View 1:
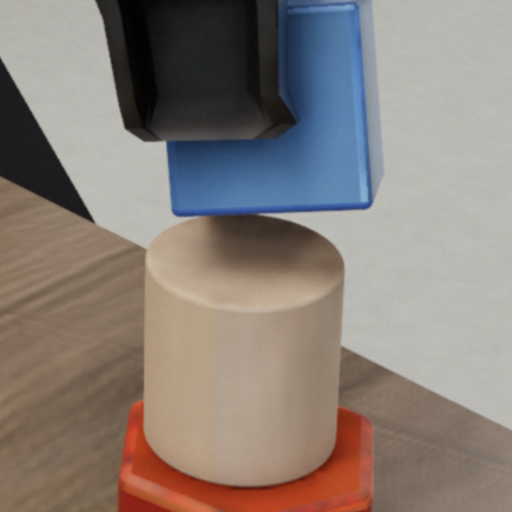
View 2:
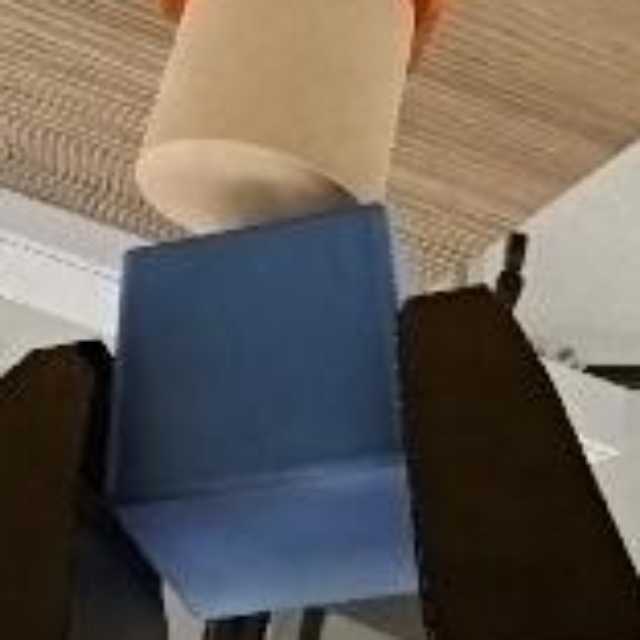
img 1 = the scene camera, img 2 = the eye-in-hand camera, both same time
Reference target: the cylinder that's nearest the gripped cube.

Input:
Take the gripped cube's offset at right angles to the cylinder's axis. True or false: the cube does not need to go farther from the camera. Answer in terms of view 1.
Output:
True
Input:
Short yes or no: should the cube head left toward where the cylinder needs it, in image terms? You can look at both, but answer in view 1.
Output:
Yes
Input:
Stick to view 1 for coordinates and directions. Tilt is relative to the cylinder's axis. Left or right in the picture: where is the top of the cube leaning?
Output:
Left
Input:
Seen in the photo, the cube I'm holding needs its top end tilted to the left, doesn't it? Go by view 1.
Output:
No
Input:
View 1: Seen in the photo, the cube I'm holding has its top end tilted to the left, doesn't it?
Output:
Yes
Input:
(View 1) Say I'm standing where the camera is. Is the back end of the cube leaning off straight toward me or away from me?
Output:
Away
